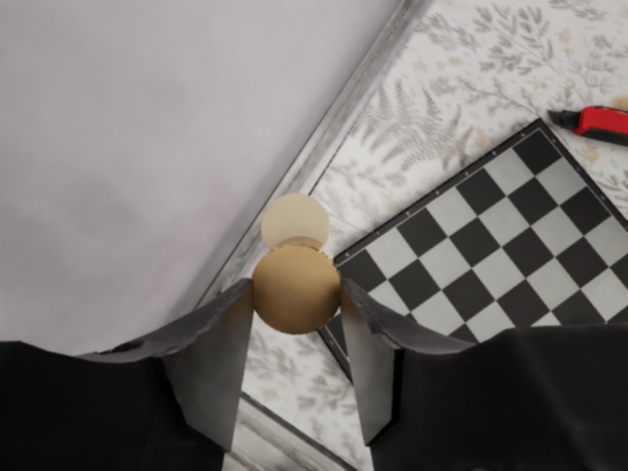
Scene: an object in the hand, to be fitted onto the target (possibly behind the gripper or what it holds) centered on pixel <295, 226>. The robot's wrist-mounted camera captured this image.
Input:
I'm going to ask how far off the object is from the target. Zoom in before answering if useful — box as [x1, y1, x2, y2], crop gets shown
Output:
[140, 130, 440, 430]
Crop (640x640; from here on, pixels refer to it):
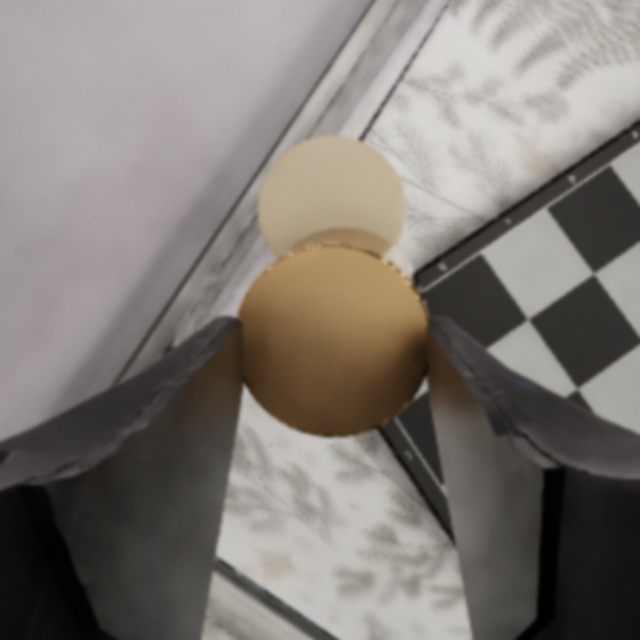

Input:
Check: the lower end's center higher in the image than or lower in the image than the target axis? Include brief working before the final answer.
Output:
Lower end at (343, 306), target at (331, 206)
Gap along the axis ≈ 8.9 mm
Pushed straight on, it lands at (345, 307)
Its miss has a component of 100.8 px down in the image
Scale that way ≈ 3.49 px/mm
Offset = 100.8 / 3.49 = 28.9 mm
=> lower

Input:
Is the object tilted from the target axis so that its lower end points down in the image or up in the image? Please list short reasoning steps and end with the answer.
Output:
Lower end at (343, 306)
30 mm back along its center line: (334, 334)
If it were straight, that would be at (337, 302)
The difference has a component of 32.0 px down in the image
At about 4.52 px/mm, that's 32.0 / 4.52 = 7.1 mm
Its upper end leans asin(7.1 / 30) = 14° that way, so its lower end points up in the image
=> up

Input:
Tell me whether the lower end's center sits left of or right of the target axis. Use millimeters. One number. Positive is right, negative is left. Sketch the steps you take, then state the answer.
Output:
Lower end at (343, 306), target at (331, 206)
Gap along the axis ≈ 8.9 mm
Pushed straight on, it lands at (345, 307)
Its miss has a component of 14.4 px right
Scale that way ≈ 3.51 px/mm
Offset = 14.4 / 3.51 = 4.1 mm
=> 4.1

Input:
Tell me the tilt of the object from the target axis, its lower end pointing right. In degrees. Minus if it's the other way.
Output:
1

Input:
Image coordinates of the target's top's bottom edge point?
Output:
(330, 281)

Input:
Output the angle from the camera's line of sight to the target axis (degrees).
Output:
11°

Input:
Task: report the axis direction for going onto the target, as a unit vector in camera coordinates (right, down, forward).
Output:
[0.00, 0.15, 0.99]

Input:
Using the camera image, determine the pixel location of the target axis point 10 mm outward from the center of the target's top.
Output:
(329, 199)
